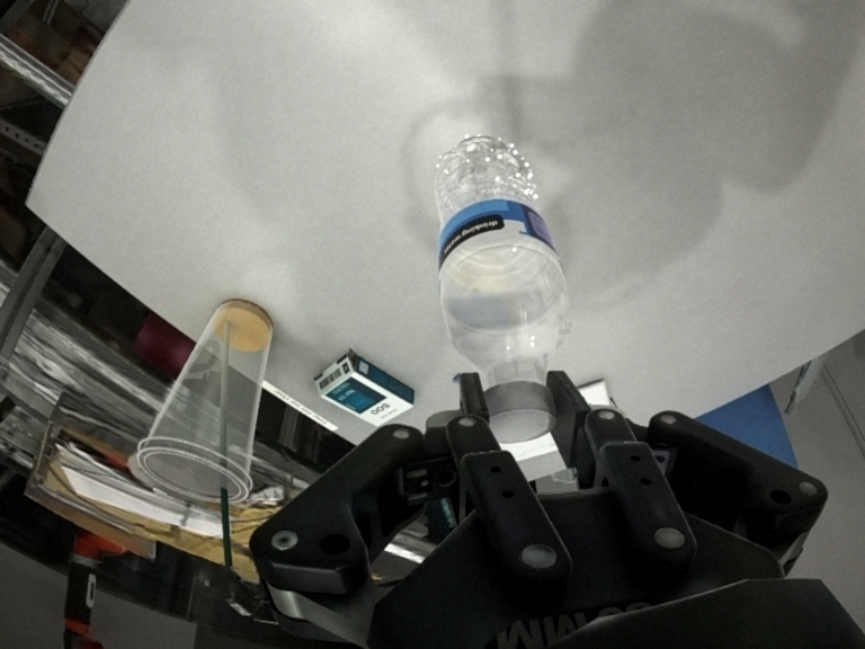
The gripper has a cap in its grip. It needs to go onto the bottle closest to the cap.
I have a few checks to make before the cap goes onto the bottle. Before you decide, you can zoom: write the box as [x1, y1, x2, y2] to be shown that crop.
[410, 320, 570, 480]
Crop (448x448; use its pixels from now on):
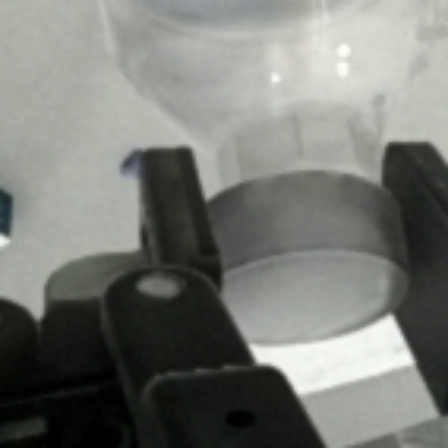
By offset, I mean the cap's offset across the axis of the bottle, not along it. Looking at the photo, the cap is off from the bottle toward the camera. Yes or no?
Yes
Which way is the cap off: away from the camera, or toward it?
toward
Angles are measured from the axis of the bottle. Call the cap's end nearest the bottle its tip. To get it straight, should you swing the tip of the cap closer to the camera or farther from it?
farther
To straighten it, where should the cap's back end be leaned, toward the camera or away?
It should be leaned toward the camera.
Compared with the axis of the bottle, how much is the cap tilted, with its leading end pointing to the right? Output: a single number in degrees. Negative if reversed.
1
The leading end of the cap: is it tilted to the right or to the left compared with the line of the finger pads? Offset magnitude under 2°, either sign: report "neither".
neither
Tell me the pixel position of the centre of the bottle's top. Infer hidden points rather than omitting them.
(307, 205)
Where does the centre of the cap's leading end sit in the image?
(291, 223)
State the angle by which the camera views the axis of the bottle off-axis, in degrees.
55°
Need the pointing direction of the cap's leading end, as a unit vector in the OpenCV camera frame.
[-0.01, -0.78, 0.62]
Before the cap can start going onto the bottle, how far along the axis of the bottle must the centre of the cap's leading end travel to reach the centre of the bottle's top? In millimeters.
7.0 mm
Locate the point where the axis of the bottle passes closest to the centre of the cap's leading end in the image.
(314, 246)
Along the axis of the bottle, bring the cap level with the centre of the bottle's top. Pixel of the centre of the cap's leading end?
(285, 182)
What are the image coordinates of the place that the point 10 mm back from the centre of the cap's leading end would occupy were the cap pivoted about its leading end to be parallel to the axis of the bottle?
(299, 286)
